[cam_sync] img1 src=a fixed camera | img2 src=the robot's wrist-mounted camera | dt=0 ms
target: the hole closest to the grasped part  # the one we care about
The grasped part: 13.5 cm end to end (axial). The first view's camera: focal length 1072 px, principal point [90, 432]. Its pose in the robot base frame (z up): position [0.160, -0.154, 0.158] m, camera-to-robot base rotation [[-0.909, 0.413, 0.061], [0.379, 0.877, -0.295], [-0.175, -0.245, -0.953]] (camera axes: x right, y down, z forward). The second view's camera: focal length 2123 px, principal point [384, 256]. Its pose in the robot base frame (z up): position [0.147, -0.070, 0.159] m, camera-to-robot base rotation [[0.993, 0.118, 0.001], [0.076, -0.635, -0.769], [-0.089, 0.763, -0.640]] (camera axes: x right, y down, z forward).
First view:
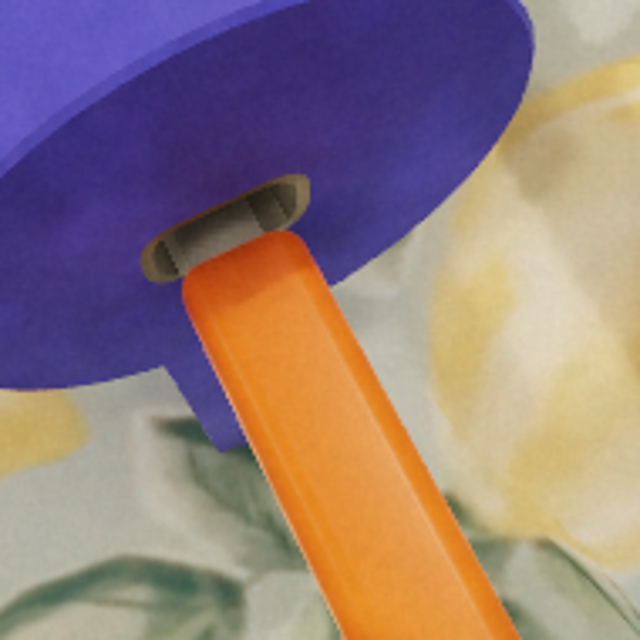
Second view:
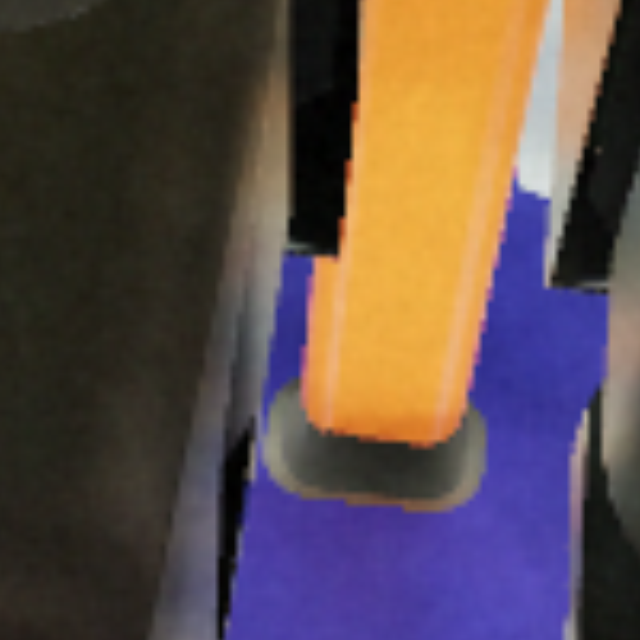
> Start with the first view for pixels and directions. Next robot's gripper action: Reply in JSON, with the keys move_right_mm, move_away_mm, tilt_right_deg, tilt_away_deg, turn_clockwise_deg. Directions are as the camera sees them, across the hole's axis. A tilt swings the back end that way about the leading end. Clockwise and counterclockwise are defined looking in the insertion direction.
{"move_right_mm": 0.3, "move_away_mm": -1.5, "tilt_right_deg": 0, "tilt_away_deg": 5, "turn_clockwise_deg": 0}
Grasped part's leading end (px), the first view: [234, 256]
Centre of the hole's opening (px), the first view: [225, 231]
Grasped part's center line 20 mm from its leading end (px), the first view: [339, 462]
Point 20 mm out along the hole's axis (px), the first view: [332, 441]
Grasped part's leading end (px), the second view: [381, 408]
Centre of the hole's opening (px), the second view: [375, 440]
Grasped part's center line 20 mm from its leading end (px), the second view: [406, 241]
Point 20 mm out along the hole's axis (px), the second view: [399, 257]
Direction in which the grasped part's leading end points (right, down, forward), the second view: [-0.08, 0.57, 0.82]
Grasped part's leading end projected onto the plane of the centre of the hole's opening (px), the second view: [379, 423]
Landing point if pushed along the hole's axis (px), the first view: [225, 239]
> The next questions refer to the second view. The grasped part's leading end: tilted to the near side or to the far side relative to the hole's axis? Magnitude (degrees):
Far side, 4.7 degrees
